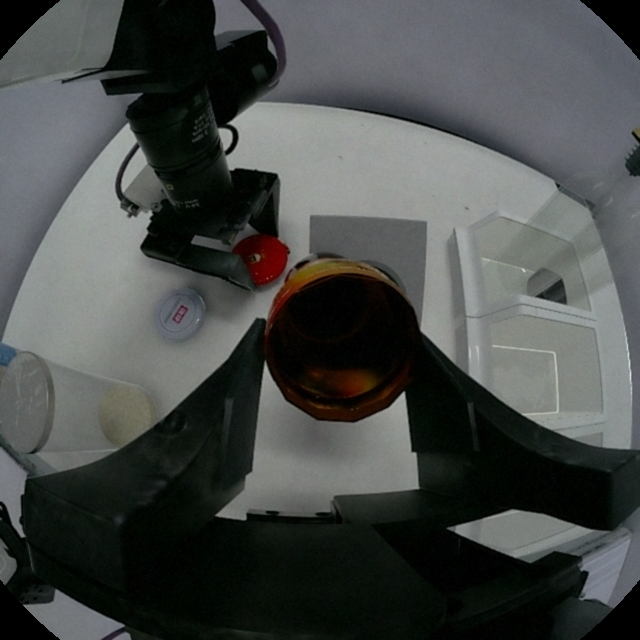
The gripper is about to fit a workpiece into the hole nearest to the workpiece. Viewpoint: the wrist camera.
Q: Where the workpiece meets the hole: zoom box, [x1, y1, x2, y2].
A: [160, 180, 430, 450]
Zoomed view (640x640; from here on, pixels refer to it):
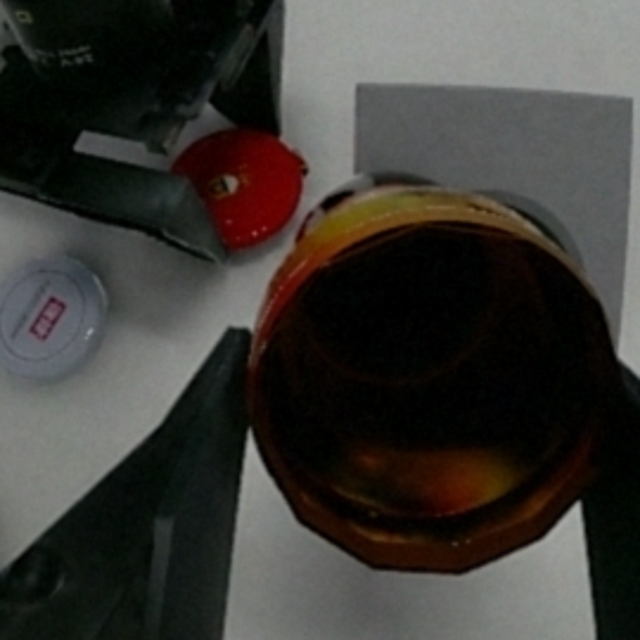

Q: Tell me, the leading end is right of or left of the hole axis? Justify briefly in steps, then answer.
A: Leading end at [387, 263], hole at [486, 297]
Gap along the axis ≈ 1.8 mm
Pushed straight in, it lands at [386, 262]
Its miss has a component of 100.2 px left
Scale that way ≈ 2.74 px/mm
Offset = 100.2 / 2.74 = 36.6 mm
Final answer: Left

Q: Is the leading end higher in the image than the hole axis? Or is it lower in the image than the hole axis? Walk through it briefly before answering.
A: Leading end at [387, 263], hole at [486, 297]
Gap along the axis ≈ 1.8 mm
Pushed straight in, it lands at [386, 262]
Its miss has a component of 36.0 px up in the image
Scale that way ≈ 2.72 px/mm
Offset = 36.0 / 2.72 = 13.2 mm
Final answer: Higher

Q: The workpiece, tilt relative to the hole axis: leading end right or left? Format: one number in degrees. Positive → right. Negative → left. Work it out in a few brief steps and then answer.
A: Leading end at [387, 263]
50 mm back along its center line: [399, 294]
If it were straight, that would be at [400, 291]
The difference has a component of 1.1 px left
At about 3.54 px/mm, that's 1.1 / 3.54 = 0.3 mm
Its rear end leans asin(0.3 / 50) = 0° that way
Final answer: 0
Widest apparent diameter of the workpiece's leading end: 176 px
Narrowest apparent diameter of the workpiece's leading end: 171 px
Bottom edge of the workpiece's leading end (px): [387, 347]
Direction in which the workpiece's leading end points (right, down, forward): [-0.05, -0.27, 0.96]
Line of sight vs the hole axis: 17°
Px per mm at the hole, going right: 2.7
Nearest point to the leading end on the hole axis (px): [487, 298]
